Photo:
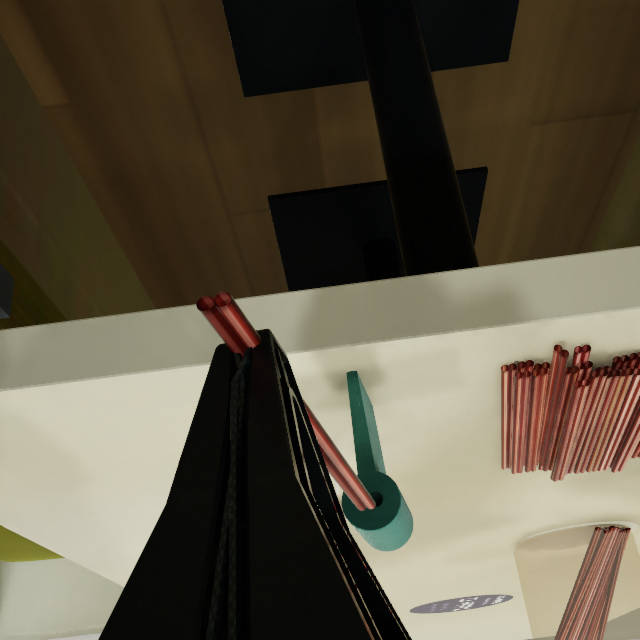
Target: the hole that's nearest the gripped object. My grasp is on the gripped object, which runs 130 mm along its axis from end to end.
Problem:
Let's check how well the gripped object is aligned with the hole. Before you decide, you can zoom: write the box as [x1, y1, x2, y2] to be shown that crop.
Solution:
[330, 450, 430, 550]
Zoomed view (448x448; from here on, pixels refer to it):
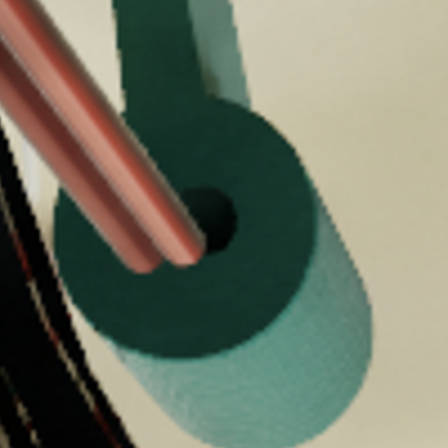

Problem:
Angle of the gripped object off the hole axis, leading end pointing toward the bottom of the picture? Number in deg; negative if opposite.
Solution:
1

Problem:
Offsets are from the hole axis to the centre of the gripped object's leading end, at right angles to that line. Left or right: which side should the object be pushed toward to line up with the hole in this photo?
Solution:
left

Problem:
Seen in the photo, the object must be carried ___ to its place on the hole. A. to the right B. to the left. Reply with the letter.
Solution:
B

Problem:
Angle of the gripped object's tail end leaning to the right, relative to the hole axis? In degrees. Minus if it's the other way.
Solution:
-1

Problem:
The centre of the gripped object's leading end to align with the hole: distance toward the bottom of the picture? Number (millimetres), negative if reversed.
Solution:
-5.2

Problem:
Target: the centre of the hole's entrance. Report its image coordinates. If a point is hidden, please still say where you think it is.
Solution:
(182, 224)

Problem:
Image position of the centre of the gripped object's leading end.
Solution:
(163, 248)

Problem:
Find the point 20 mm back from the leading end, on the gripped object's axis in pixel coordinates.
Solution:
(105, 170)

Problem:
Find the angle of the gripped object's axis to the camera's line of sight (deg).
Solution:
18

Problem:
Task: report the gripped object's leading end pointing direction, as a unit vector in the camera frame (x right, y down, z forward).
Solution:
[0.24, 0.46, 0.85]

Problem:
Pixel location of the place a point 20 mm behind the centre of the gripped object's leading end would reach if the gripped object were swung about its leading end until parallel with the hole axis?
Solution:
(111, 174)
